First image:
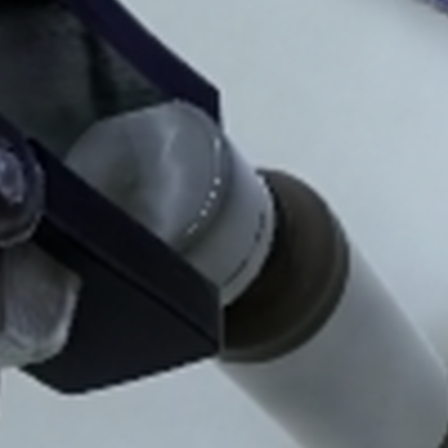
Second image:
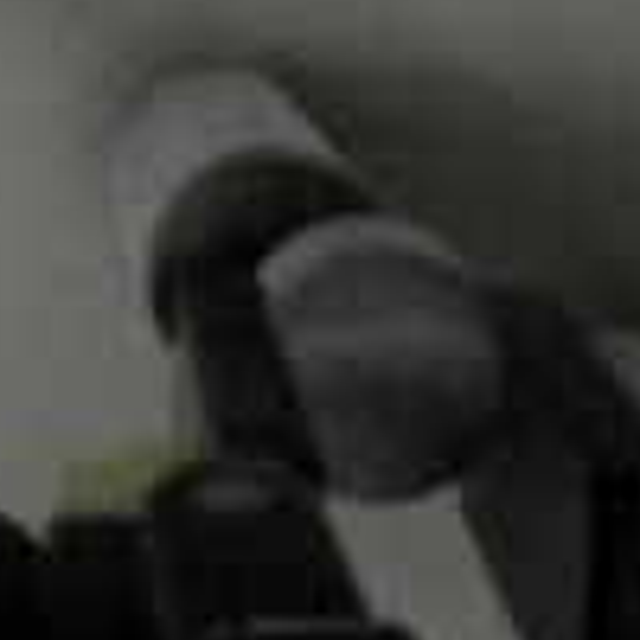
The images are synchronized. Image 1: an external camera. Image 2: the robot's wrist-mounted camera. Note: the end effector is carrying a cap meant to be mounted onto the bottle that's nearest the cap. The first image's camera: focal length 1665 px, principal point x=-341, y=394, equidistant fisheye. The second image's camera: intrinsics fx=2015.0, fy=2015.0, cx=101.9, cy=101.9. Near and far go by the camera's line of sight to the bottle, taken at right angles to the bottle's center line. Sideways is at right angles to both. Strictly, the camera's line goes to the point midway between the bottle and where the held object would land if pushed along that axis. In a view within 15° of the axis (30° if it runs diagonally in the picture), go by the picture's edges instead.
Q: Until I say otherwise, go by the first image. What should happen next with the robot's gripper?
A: Shift the cap 3.2 mm right and 3.4 mm away from the camera. Then push it straight on.

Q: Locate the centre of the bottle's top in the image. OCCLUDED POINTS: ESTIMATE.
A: x=214, y=223

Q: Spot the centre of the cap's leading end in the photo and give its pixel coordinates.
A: x=187, y=235

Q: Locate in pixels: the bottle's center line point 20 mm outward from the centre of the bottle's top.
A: x=141, y=143

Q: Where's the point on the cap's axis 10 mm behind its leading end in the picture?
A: x=151, y=195

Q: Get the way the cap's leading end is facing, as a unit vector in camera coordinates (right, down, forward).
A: [0.63, 0.35, 0.69]

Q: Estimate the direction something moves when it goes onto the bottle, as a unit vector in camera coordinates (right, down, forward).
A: [0.64, 0.35, 0.68]

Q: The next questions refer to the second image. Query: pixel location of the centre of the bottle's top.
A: x=292, y=309

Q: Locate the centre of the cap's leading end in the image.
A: x=357, y=336

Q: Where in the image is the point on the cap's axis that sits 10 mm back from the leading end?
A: x=379, y=369

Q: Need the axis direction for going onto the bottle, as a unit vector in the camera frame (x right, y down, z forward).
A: [-0.06, -0.17, 0.98]

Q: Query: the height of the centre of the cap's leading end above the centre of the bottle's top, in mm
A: 6.7

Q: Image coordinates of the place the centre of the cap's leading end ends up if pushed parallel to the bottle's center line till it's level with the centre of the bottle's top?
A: x=343, y=315

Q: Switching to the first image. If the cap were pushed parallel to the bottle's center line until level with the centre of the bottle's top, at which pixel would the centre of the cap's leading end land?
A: x=210, y=260
